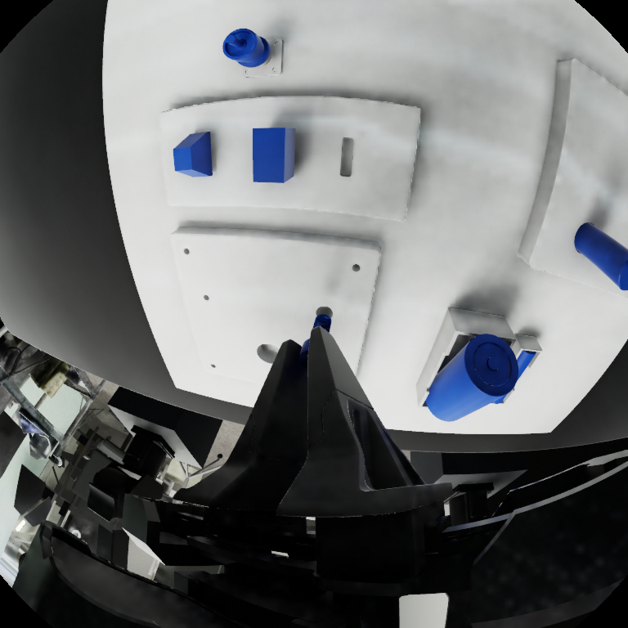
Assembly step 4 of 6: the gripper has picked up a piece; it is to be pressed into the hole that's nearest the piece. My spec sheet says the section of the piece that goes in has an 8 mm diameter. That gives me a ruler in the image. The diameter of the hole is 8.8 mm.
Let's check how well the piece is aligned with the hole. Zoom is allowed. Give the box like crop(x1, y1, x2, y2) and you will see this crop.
crop(270, 270, 370, 370)
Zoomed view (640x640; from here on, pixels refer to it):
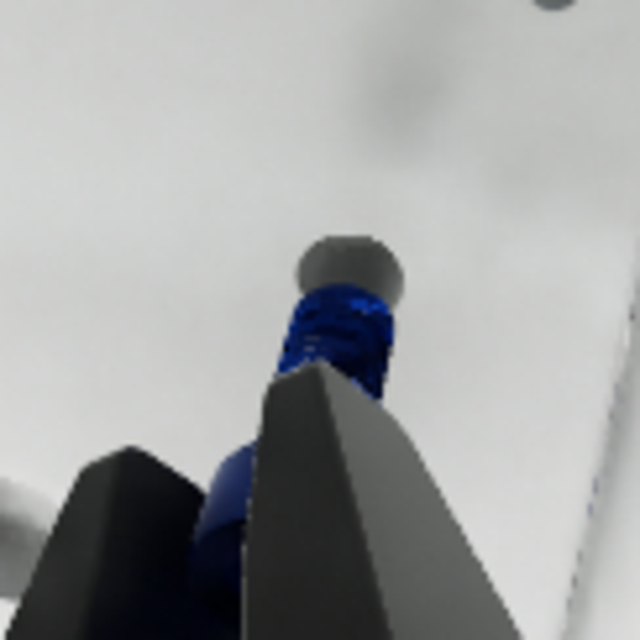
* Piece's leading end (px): (344, 322)
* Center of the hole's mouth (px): (350, 280)
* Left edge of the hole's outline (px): (297, 267)
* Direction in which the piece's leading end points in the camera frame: [0.17, -0.59, 0.79]
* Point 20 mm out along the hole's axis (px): (313, 439)
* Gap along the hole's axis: 10.4 mm
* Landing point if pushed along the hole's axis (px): (361, 245)
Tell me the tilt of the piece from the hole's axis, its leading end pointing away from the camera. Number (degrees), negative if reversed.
0
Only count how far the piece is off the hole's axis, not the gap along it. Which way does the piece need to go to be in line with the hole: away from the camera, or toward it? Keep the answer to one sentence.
It needs to go away from the camera.
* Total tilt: 0°
